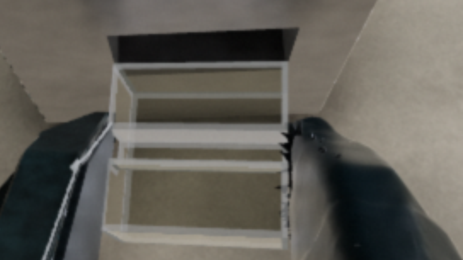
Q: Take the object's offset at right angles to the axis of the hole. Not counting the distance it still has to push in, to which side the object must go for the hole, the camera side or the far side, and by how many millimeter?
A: To the camera side, 5 mm.

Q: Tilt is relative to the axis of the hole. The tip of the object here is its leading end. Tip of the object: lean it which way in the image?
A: Left

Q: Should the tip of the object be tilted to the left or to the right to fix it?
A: The tip should be tilted to the left.

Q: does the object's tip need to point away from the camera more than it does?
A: yes

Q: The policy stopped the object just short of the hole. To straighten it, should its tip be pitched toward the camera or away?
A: Its tip should be pitched away from the camera.

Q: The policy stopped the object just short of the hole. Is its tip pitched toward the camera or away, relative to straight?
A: Its tip is pitched toward the camera.

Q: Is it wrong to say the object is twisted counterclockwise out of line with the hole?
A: No
